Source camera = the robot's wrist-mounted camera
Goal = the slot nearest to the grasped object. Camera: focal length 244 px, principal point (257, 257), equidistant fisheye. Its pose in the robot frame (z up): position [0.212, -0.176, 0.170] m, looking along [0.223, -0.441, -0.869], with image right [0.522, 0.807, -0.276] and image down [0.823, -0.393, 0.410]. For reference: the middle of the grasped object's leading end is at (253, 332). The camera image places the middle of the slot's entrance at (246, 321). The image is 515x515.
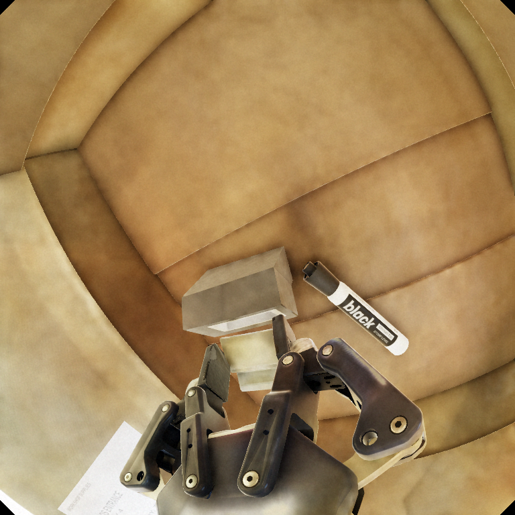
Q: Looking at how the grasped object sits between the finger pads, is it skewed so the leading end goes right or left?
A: Right
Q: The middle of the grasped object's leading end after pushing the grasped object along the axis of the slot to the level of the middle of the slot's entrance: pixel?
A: (251, 319)
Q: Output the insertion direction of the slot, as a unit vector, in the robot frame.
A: [-0.69, 0.00, -0.73]
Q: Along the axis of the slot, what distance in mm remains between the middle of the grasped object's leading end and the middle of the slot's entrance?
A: 9.3 mm
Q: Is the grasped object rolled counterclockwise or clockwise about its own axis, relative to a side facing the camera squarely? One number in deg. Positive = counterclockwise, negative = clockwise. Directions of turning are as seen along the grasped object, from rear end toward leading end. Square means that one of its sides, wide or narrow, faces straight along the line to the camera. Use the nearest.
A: 21
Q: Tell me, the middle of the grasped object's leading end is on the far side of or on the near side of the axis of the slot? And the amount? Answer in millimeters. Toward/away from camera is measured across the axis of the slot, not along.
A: Hard to tell from this view: somewhere between 16.0 mm to the near side and 3.0 mm to the near side. A closer look or another angle would help.
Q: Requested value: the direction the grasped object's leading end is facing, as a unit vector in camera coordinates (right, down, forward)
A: [-0.20, -0.94, 0.27]
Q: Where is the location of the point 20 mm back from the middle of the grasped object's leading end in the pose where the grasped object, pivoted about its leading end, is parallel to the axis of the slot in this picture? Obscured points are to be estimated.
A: (257, 360)
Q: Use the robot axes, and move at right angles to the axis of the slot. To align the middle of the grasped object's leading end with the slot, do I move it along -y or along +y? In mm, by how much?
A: 6.1 mm -y
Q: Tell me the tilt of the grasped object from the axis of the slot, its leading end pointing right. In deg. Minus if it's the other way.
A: -2
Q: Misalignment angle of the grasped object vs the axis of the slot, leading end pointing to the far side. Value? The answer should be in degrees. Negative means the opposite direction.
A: -13
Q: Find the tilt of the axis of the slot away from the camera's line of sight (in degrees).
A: 76
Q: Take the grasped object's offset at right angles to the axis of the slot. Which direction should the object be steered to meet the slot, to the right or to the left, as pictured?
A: It should be steered to the left.
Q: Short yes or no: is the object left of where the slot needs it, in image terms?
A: No
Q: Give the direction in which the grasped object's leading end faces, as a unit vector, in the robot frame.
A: [-0.82, 0.09, -0.57]
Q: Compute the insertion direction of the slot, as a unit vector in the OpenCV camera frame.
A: [-0.16, -0.86, 0.48]
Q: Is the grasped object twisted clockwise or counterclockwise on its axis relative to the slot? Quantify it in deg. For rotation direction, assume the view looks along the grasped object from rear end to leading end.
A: 2° clockwise
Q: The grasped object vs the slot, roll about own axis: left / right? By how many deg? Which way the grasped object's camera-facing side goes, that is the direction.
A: 2° right
